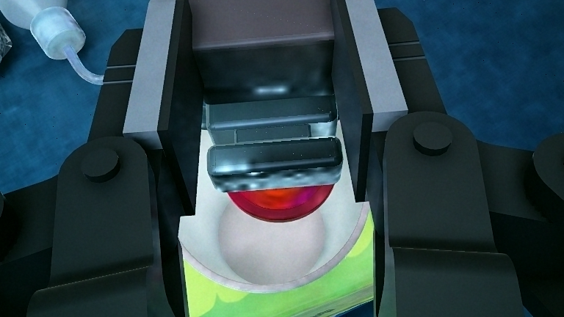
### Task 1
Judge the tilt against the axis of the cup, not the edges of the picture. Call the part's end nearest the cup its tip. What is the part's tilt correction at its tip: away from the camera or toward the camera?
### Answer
The tip needs 3° away from the camera.
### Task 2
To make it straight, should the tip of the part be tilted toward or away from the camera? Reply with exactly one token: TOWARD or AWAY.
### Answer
AWAY
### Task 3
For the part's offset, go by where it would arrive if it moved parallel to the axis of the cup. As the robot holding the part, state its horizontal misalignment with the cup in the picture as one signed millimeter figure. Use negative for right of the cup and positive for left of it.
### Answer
-5.6 mm
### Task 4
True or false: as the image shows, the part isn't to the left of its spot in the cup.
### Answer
True
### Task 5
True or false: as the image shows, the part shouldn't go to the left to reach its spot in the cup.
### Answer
False
